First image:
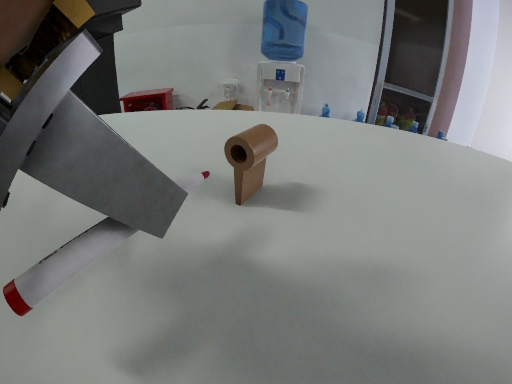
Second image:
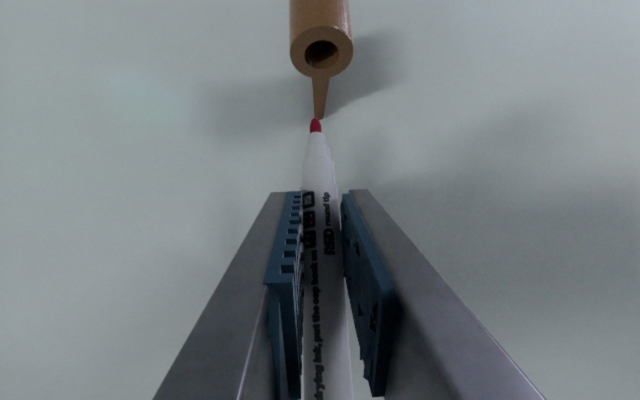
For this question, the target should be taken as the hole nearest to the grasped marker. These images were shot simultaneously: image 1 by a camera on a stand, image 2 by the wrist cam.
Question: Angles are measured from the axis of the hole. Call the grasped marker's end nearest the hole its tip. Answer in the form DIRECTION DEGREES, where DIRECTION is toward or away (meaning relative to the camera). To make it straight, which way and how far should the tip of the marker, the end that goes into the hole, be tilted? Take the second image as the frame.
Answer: toward 3
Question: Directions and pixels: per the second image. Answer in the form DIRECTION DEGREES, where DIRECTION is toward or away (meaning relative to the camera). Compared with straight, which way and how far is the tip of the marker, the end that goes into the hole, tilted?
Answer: away 3
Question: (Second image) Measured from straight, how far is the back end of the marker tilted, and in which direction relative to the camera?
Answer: 3°, toward the camera
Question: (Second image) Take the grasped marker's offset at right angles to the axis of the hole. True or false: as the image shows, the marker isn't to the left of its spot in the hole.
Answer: False
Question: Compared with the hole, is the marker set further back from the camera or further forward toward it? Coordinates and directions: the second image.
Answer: Further back
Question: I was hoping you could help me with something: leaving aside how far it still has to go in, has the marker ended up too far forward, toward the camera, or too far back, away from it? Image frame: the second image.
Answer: back
